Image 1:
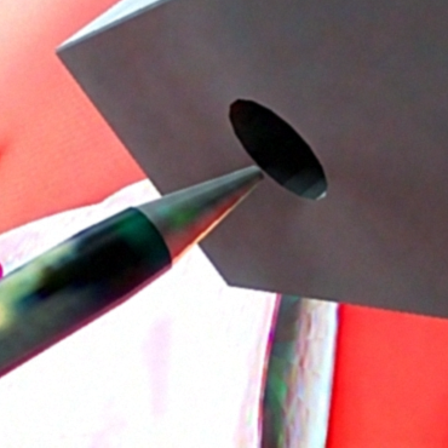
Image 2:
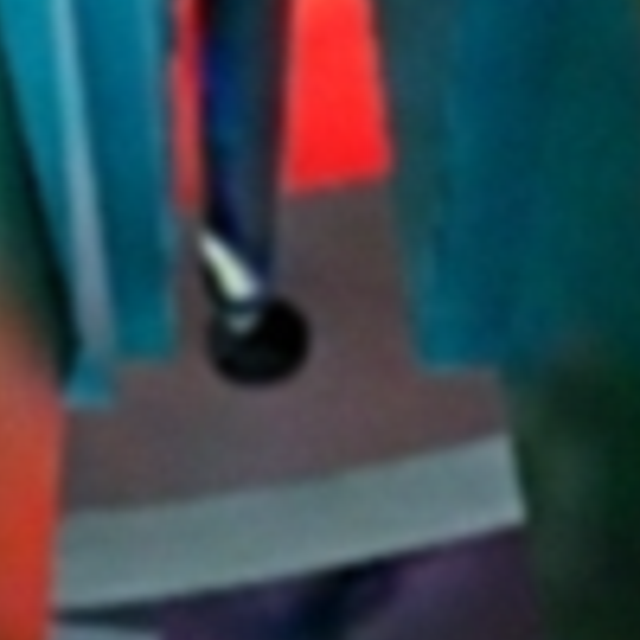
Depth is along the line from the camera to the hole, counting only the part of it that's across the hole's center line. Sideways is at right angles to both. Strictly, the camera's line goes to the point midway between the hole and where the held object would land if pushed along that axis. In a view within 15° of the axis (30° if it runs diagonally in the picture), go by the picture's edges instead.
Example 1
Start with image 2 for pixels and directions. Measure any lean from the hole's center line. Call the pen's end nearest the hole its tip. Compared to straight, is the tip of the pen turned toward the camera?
No
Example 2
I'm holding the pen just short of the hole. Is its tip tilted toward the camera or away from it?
Away from the camera.
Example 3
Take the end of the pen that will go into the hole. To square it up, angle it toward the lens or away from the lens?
Toward the lens
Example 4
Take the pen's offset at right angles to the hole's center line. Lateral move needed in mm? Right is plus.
1.9 mm
